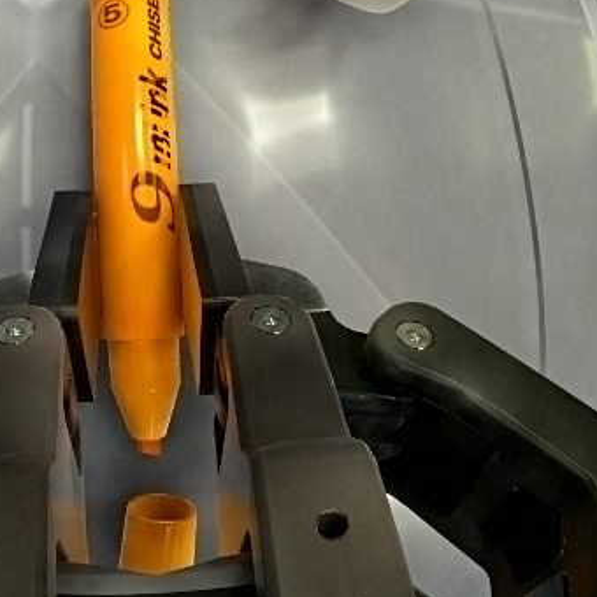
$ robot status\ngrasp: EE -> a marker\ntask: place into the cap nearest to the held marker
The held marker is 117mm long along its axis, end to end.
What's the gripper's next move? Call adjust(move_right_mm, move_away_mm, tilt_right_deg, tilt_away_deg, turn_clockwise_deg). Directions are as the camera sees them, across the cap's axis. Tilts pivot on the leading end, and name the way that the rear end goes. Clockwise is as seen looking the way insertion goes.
adjust(3.2, 8.2, 7, -2, 0)

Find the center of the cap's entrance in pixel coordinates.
(162, 507)

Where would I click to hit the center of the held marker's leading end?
(151, 457)

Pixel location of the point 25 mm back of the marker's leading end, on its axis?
(145, 341)

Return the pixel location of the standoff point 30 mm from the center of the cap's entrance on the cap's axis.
(173, 386)

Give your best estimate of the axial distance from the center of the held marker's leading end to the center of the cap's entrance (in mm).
16.0

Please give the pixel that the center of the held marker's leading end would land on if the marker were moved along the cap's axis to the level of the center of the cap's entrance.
(146, 522)

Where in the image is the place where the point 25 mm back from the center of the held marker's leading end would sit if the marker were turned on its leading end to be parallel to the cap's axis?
(161, 342)
